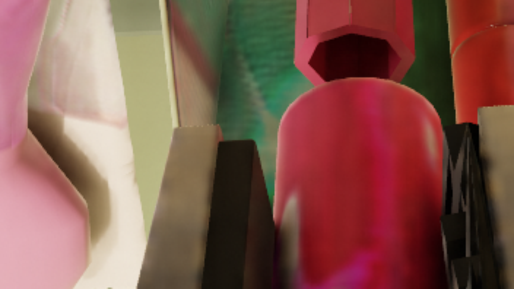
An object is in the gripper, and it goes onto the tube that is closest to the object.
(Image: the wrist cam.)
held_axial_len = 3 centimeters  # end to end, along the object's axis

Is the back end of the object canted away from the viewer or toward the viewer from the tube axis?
toward
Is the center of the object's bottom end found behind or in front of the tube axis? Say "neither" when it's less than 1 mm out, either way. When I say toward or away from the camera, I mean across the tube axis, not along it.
behind
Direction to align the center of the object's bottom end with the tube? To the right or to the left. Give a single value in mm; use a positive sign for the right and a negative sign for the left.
-0.5
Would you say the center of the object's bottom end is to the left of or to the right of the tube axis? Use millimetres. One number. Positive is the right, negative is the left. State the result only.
0.5
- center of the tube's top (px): (354, 61)
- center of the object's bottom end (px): (360, 133)
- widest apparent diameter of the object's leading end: 163 px
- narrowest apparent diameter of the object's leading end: 111 px
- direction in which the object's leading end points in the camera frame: [0.00, -0.65, 0.76]
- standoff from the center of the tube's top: 7.7 mm
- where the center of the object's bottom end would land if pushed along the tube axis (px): (359, 72)
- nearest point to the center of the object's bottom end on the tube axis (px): (354, 122)
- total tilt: 12 degrees
